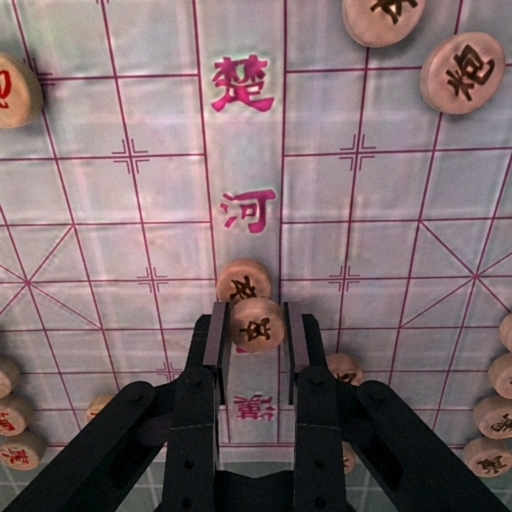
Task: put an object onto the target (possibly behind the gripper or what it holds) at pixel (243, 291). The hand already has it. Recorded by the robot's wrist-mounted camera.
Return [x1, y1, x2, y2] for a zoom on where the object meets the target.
[160, 250, 310, 400]
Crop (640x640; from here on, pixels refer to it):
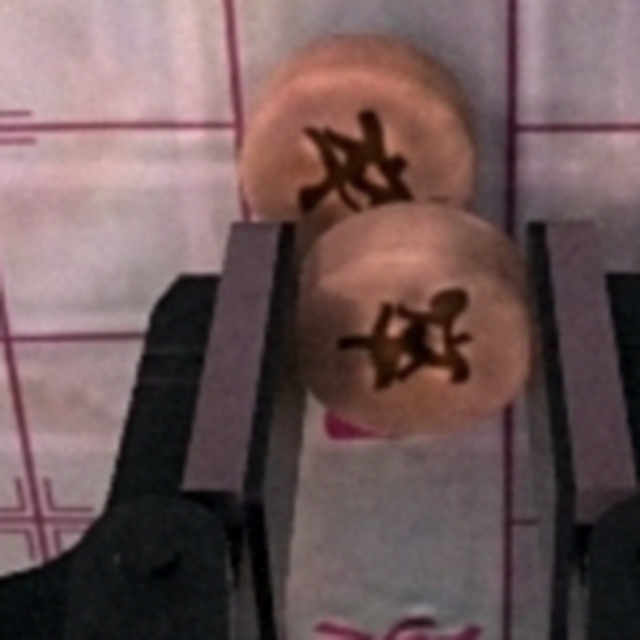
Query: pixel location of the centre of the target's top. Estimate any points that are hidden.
x=358, y=178
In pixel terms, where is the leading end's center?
x=414, y=288
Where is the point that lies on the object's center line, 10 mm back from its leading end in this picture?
x=413, y=355
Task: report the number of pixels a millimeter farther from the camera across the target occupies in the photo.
8.2
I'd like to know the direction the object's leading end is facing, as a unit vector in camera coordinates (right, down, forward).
[0.01, -0.53, 0.85]
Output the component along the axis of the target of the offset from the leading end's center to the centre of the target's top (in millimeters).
3.0 mm
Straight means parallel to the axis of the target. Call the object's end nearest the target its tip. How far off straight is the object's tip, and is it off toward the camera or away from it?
4.9°, toward the camera
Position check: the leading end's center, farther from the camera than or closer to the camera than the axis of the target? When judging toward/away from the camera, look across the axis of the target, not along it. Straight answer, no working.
farther
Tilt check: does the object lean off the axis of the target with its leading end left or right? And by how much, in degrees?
left, 0.7°
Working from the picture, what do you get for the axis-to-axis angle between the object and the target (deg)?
5.0°
